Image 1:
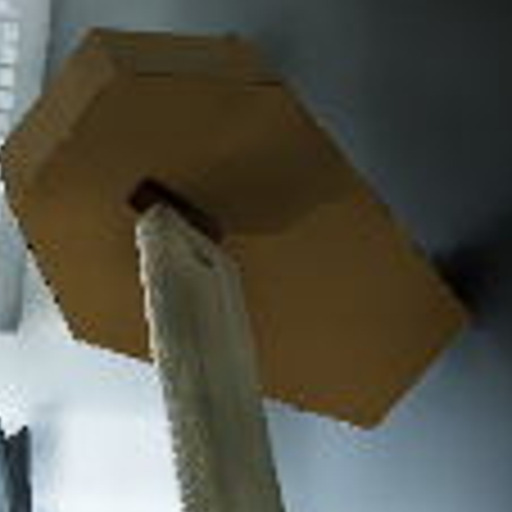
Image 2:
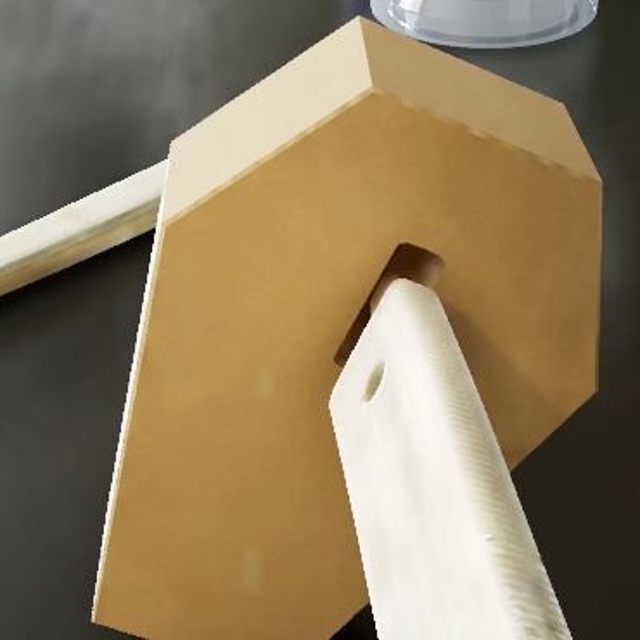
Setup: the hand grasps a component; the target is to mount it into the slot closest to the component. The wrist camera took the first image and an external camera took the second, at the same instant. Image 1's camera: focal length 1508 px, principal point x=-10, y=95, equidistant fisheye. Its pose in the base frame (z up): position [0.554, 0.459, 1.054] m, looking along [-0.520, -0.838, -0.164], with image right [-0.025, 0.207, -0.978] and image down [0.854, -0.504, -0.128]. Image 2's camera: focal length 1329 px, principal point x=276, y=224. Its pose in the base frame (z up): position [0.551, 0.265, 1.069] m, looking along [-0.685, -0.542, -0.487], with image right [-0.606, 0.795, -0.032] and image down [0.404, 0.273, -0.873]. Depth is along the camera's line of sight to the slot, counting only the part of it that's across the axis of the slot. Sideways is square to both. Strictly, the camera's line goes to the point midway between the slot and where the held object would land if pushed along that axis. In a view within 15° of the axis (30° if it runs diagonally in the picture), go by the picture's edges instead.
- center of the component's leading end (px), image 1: x=186, y=240
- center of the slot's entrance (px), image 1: x=177, y=216
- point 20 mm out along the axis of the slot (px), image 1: x=198, y=256
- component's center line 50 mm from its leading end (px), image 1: x=197, y=343
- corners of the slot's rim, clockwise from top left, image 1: x=146, y=173, x=230, y=229, x=207, y=257, x=123, y=202
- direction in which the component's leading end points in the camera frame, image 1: [0.07, -0.31, 0.95]
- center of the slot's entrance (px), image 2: x=388, y=312
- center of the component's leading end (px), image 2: x=380, y=343
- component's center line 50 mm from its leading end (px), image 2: x=423, y=510
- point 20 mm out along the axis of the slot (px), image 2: x=400, y=386
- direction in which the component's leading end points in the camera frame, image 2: [-0.03, -0.31, 0.95]
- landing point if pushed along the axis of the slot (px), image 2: x=376, y=315
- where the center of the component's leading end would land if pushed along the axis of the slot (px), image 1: x=178, y=224

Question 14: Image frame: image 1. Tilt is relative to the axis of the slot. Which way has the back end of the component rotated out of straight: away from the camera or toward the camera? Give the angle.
Toward the camera, 8°

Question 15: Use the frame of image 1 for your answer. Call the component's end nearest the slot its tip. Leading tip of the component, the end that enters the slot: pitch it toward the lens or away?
Toward the lens

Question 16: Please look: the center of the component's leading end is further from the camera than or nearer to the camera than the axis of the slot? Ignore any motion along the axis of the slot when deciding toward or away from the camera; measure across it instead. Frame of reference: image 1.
further

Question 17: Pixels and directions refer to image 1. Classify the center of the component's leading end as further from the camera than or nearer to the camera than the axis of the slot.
further

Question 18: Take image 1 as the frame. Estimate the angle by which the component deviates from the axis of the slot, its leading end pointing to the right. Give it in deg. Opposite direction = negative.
8

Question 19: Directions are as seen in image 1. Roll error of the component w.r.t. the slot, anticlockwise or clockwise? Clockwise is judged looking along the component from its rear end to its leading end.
clockwise

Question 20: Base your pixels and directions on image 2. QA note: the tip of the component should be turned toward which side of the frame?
Right

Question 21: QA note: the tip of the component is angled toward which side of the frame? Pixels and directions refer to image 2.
Left
